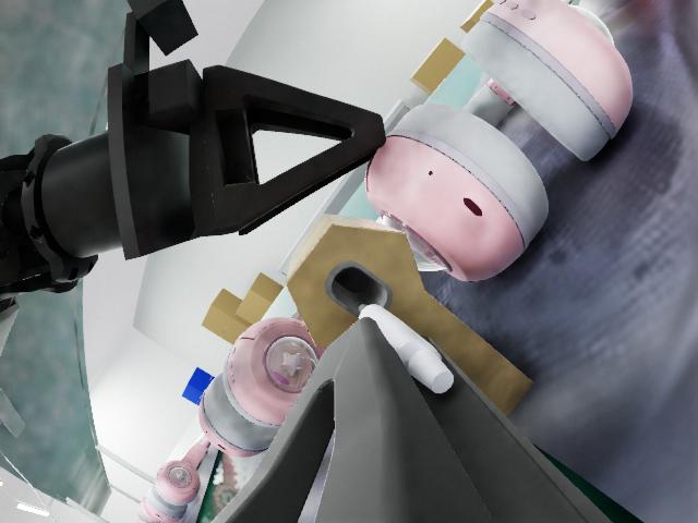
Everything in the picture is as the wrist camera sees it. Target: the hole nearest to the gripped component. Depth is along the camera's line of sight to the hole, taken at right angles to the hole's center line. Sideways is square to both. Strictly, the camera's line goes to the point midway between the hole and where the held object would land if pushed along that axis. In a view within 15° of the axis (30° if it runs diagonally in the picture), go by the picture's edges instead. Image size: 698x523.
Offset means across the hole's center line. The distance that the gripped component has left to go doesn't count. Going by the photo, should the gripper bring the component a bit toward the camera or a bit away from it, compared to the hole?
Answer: A bit toward the camera, 5.7 mm.
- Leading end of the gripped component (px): (372,314)
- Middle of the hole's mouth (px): (359,292)
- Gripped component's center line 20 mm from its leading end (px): (405,346)
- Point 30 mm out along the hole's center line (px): (388,346)
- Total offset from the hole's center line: 5.7 mm
